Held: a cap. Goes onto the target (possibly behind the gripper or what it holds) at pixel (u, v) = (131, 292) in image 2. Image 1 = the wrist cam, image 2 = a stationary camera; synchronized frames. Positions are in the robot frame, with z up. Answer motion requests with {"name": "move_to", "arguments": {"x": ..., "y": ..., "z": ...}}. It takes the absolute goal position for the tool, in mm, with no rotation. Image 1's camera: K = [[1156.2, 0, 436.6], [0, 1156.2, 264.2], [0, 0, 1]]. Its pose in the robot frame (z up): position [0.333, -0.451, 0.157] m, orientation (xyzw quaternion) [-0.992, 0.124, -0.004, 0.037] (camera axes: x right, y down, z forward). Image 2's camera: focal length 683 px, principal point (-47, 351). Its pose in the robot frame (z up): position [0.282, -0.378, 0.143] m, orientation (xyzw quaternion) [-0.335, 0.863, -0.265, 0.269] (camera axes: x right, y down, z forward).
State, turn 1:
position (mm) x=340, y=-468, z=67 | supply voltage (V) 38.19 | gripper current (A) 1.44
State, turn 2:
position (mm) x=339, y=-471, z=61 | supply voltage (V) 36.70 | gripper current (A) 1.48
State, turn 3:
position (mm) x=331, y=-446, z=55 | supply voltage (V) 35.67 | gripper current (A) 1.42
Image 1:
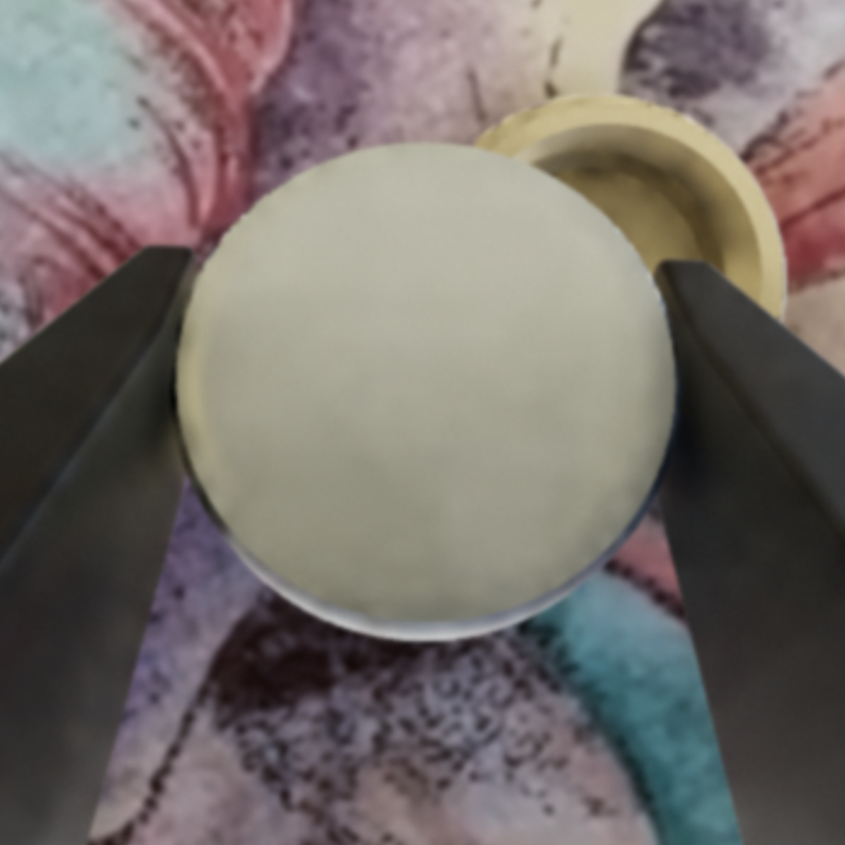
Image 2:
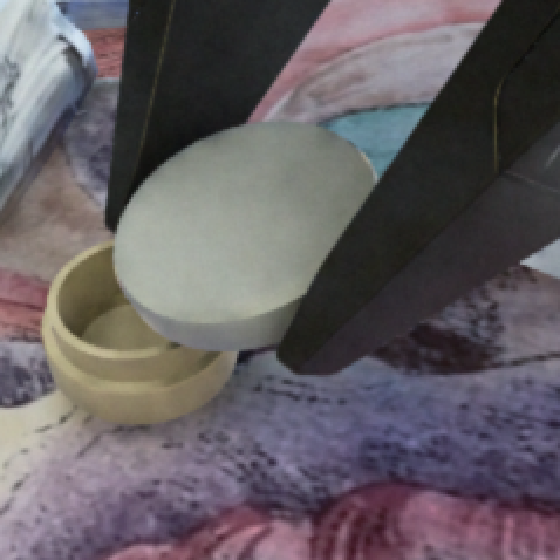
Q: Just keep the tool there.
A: {"name": "move_to", "arguments": {"x": 331, "y": -446, "z": 55}}
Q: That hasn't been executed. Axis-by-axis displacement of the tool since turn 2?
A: x=-8, y=25, z=-6
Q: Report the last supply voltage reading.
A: 35.67 V
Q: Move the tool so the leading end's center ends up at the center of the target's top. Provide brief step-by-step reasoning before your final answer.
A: Now at x=331, y=-446, z=55
Move by x=20, y=6, z=-16
x: 331 + 20 = 351
y: -446 + 6 = -440
z: 55 - 16 = 39
Answer: {"name": "move_to", "arguments": {"x": 351, "y": -440, "z": 39}}
